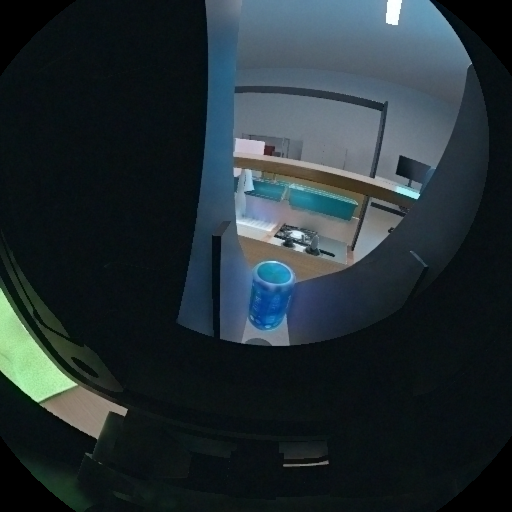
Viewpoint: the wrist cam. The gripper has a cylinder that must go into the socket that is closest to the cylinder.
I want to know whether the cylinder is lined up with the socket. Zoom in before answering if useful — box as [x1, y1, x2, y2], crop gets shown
[180, 240, 340, 400]
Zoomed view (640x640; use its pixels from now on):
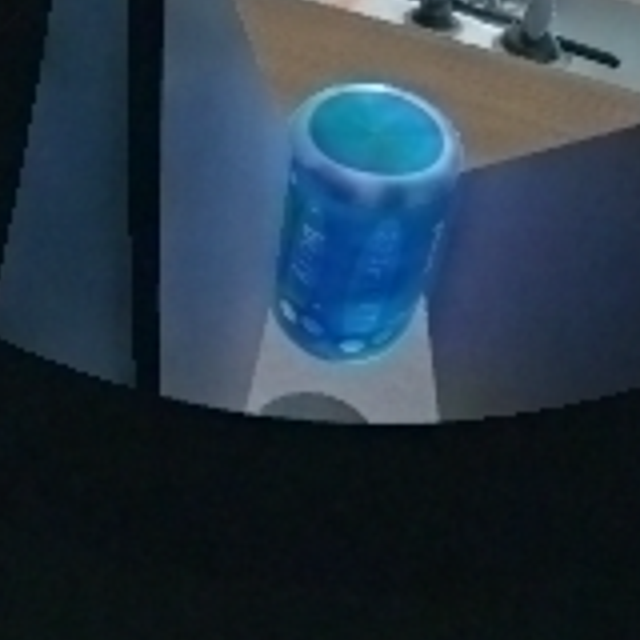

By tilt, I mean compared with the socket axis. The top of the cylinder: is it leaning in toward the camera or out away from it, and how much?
In toward the camera, 7 degrees

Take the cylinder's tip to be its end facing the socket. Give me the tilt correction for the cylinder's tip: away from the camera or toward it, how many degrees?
Toward the camera, 7°
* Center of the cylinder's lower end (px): x=340, y=309
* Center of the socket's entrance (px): x=312, y=444
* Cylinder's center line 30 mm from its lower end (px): x=373, y=161
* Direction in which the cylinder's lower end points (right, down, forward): [-0.11, 0.80, 0.59]
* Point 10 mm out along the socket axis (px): x=319, y=410
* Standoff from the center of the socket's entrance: 34.4 mm
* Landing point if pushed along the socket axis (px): x=313, y=442
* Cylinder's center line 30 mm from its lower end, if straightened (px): x=371, y=144
